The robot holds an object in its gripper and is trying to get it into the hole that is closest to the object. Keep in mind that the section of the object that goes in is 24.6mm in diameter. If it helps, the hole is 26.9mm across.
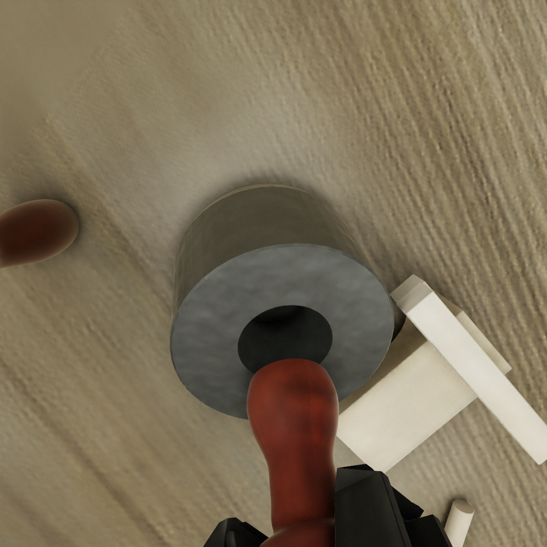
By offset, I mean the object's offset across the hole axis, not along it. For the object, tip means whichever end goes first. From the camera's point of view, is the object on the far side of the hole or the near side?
The far side

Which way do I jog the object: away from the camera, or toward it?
toward

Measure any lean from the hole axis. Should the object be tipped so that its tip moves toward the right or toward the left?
Its tip should move toward the left.

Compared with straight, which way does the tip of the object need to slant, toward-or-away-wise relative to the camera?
Away from the camera

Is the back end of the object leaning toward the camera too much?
No

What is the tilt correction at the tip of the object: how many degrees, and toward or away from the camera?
8° away from the camera
